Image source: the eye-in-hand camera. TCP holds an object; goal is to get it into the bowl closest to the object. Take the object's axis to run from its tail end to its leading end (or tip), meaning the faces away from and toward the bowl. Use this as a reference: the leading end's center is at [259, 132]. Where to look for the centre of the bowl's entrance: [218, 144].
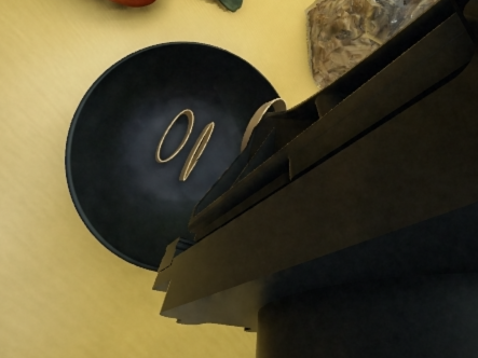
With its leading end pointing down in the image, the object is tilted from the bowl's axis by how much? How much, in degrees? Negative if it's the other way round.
-1.4
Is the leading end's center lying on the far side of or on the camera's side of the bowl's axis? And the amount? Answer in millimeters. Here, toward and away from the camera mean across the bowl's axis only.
far side, 19.5 mm
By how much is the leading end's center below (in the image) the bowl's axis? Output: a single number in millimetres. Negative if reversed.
-1.2
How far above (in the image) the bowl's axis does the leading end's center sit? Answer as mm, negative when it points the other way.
1.2
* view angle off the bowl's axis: 24.0°
